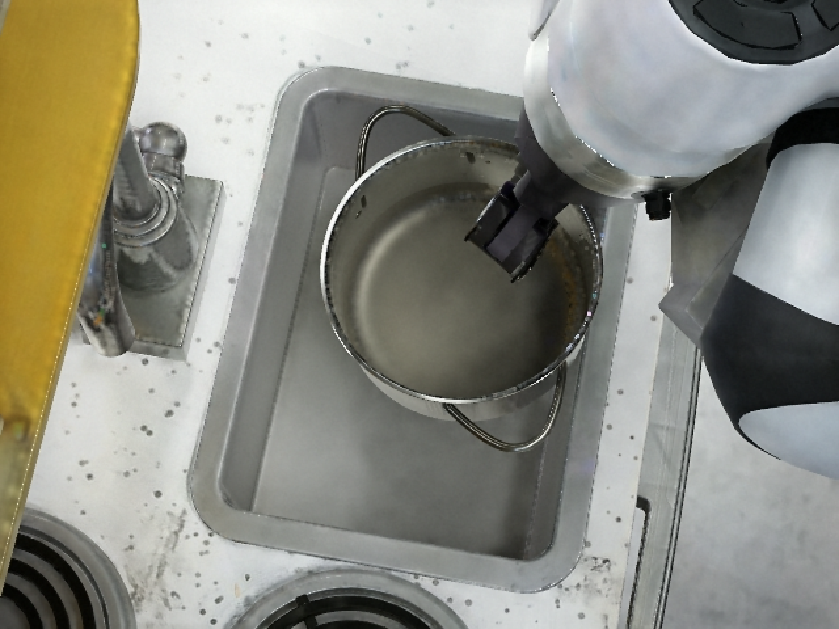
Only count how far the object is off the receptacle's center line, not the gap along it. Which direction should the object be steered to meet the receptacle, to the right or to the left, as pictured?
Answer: It should be steered to the left.
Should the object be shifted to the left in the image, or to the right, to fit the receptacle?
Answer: It should be shifted to the left.
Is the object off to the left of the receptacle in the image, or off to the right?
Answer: It's off to the right.
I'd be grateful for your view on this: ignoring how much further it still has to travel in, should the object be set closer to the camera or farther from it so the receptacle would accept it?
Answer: closer
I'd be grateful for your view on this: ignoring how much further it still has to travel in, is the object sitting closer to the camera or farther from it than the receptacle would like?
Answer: farther
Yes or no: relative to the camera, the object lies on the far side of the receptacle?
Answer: Yes
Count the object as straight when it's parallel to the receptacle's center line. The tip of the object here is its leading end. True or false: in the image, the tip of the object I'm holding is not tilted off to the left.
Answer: True
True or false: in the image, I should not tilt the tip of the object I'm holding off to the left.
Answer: False
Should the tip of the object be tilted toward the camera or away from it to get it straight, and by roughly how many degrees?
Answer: Toward the camera, 5°
